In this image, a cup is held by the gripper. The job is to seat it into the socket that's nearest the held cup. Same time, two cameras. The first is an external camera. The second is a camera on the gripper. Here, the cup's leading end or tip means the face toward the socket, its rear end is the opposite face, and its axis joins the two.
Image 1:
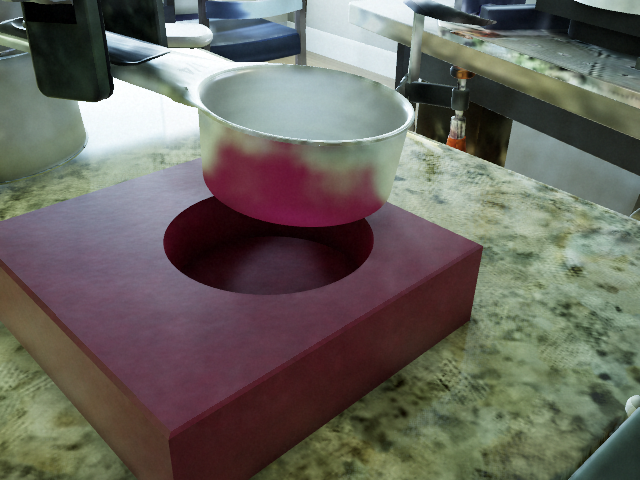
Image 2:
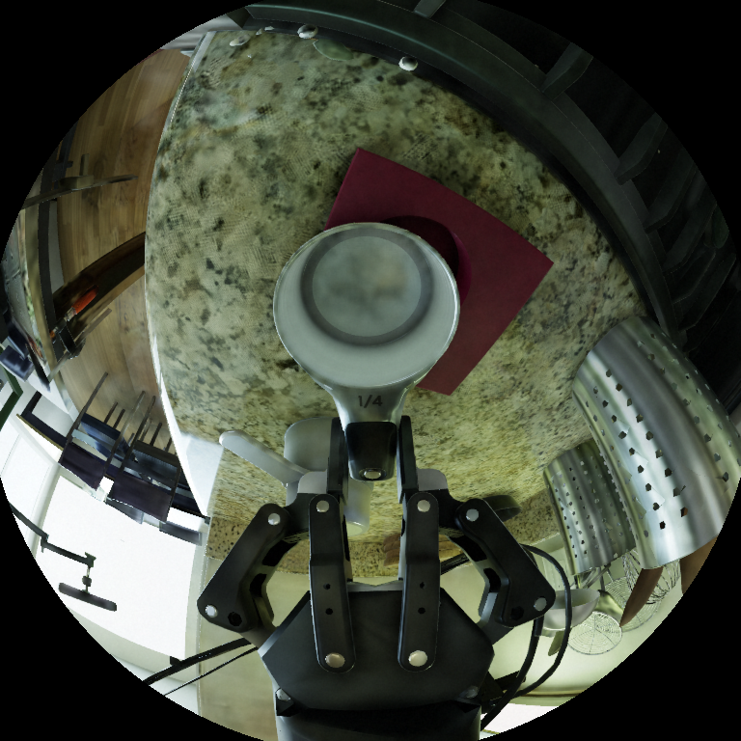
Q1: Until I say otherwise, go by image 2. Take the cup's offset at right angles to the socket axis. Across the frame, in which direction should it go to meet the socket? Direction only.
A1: right

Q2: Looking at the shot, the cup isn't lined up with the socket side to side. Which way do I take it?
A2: Right

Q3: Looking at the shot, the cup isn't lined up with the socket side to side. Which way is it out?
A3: Left

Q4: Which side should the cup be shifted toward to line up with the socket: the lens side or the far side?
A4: the far side

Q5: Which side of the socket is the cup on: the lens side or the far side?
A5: the lens side

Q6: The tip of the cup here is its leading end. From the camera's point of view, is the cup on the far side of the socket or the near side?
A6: The near side

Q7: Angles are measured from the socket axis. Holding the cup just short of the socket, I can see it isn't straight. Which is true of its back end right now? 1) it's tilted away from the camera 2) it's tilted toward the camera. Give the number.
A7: 2

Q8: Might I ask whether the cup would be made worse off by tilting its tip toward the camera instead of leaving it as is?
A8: No

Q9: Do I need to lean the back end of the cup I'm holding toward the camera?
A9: No.
